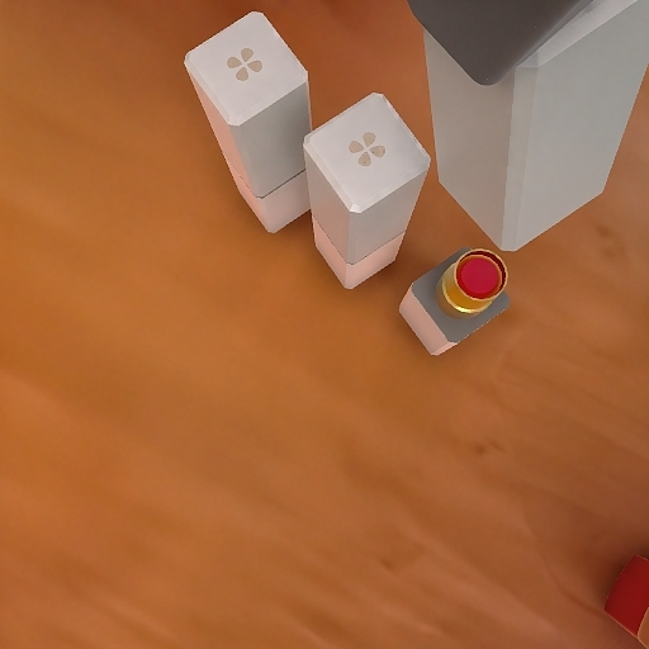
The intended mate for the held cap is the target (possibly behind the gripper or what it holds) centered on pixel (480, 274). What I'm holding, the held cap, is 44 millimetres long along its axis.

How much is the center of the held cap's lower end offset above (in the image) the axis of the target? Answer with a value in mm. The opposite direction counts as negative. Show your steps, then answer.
Lower end at (518, 180), target at (480, 274)
Gap along the axis ≈ 40.3 mm
Pushed straight on, it lands at (468, 245)
Its miss has a component of 29.4 px up in the image
Scale that way ≈ 3.97 px/mm
Offset = 29.4 / 3.97 = 7.4 mm
Final answer: 7.4
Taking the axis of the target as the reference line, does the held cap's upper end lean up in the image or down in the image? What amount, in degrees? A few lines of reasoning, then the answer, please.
Lower end at (518, 180)
20 mm back along its center line: (527, 104)
If it were straight, that would be at (560, 126)
The difference has a component of 25.2 px up in the image
At about 6.41 px/mm, that's 25.2 / 6.41 = 3.9 mm
Its upper end leans asin(3.9 / 20) = 11° that way, so its lower end points down in the image
Final answer: 11 degrees up
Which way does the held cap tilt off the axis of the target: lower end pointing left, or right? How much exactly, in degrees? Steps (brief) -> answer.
Lower end at (518, 180)
20 mm back along its center line: (527, 104)
If it were straight, that would be at (560, 126)
The difference has a component of 30.1 px left
At about 6.9 px/mm, that's 30.1 / 6.9 = 4.4 mm
Its upper end leans asin(4.4 / 20) = 13° that way, so its lower end points right
Final answer: 13 degrees right
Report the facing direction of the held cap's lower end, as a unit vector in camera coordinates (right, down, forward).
[0.24, 0.34, 0.91]
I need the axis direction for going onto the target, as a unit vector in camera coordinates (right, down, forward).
[0.02, 0.15, 0.99]
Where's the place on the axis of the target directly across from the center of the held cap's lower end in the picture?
(536, 220)
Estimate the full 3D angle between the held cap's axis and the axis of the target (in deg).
17
